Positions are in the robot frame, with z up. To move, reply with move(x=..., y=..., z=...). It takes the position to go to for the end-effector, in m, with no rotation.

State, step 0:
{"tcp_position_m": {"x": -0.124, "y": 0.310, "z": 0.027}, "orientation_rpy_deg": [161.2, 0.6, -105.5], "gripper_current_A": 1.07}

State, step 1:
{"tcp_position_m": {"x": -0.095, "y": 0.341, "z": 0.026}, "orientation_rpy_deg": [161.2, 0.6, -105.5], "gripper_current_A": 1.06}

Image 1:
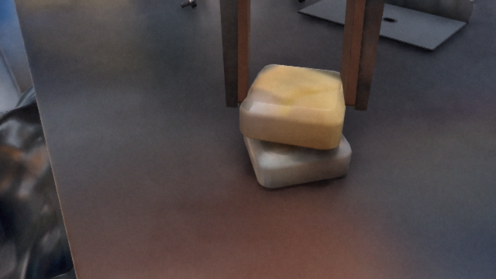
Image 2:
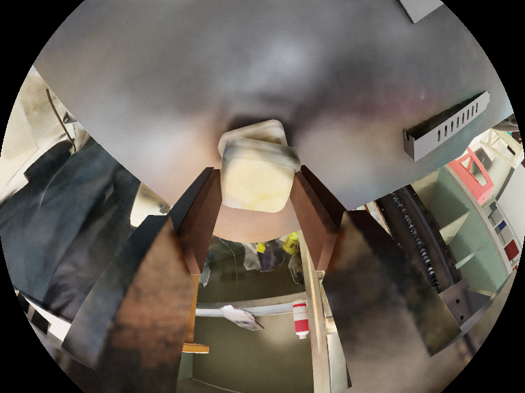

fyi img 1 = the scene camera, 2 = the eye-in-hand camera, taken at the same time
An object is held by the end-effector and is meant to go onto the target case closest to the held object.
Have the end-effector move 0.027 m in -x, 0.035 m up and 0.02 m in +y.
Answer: move(x=-0.122, y=0.361, z=0.061)
